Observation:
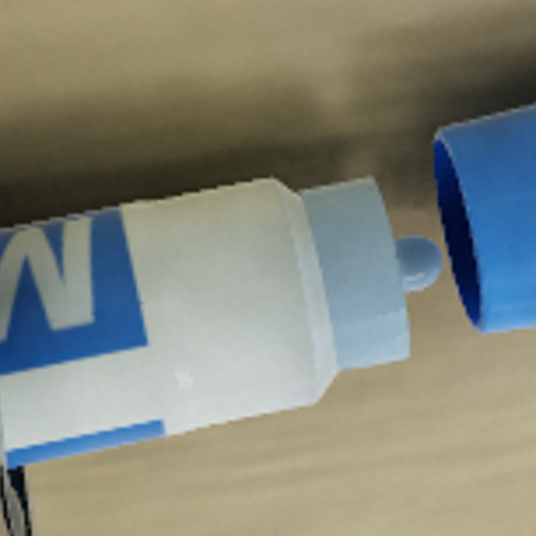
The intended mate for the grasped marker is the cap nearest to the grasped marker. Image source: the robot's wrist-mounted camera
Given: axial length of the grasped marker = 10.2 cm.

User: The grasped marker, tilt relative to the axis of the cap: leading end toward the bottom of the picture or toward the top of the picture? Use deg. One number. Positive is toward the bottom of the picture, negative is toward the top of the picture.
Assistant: 0
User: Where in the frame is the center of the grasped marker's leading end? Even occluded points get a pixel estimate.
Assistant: (441, 256)
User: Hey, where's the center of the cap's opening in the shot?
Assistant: (457, 232)
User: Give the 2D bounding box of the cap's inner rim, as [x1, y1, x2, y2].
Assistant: [434, 138, 481, 323]
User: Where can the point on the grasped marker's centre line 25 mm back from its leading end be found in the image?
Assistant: (110, 323)
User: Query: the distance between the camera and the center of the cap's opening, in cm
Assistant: 18.4 cm
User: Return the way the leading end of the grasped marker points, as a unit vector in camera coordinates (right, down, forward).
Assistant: [0.98, -0.20, 0.04]
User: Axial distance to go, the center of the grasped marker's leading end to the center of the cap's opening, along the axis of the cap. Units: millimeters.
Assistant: 1.5 mm
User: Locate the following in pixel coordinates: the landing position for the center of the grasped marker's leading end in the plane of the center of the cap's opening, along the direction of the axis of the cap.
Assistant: (462, 252)
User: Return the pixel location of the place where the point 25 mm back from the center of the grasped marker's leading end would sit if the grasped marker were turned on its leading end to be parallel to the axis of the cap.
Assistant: (110, 325)
